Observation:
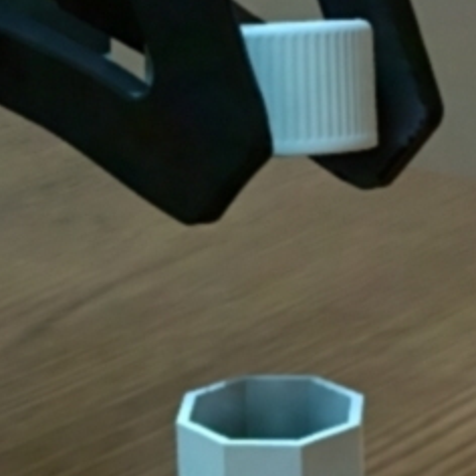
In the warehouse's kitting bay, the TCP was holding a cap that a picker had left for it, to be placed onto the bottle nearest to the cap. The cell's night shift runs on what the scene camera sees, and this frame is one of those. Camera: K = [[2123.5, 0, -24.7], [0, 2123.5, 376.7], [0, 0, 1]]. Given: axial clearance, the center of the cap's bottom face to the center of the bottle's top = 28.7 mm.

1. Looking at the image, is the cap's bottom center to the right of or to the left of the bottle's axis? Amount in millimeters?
0.2 mm left
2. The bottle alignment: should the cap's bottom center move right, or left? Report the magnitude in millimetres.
0.2 mm right
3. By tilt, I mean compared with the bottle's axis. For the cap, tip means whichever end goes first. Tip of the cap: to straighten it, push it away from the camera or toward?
Away
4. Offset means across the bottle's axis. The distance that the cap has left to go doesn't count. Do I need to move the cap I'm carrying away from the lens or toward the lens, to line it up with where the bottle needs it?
I need to move it toward the lens.
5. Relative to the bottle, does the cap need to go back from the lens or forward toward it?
Forward toward the lens, 17.8 mm.
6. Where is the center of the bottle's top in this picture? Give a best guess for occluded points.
[270, 408]
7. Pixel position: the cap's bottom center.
[261, 150]
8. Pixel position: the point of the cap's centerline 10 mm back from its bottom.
[258, 72]
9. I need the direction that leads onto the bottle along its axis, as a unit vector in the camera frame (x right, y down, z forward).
[0.08, 0.93, 0.36]
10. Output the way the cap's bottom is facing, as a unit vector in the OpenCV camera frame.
[0.05, 0.98, 0.17]
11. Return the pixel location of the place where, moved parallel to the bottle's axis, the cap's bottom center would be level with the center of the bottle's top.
[267, 358]
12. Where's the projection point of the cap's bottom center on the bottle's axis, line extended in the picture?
[263, 190]
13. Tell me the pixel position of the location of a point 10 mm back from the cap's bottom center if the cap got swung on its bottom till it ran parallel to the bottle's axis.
[258, 74]
